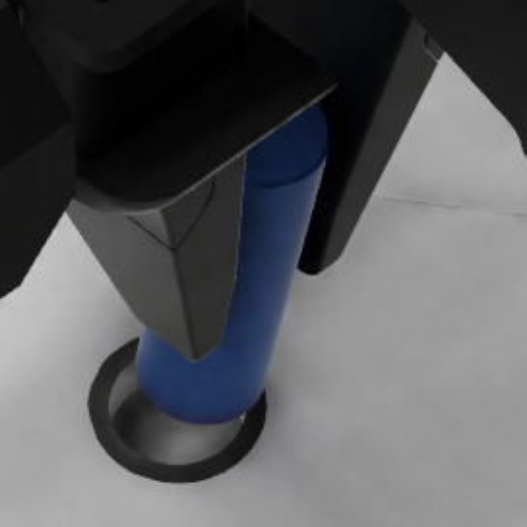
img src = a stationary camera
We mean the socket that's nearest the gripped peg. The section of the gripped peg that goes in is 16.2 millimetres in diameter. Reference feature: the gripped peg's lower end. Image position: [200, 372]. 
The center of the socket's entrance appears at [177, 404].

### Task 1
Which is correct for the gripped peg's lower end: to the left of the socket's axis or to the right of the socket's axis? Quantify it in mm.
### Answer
3 mm right
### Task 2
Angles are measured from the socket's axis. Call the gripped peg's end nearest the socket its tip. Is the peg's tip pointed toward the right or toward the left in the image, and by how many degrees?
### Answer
Toward the left, 7°
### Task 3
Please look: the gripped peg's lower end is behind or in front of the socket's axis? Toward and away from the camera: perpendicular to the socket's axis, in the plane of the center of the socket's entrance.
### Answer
behind
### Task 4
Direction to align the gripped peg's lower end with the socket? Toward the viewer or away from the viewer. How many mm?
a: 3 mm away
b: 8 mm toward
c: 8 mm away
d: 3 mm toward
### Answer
d
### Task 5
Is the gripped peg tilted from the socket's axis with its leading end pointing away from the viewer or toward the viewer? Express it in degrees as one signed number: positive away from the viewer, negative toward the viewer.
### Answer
-3
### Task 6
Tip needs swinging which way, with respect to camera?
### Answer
Away from the camera.
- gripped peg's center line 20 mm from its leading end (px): [221, 279]
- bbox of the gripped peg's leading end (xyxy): [134, 317, 265, 427]
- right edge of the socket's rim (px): [246, 405]
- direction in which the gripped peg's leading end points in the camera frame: [-0.11, 0.51, 0.85]
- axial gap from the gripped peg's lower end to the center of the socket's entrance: 2 mm
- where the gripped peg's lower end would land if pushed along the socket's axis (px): [199, 380]
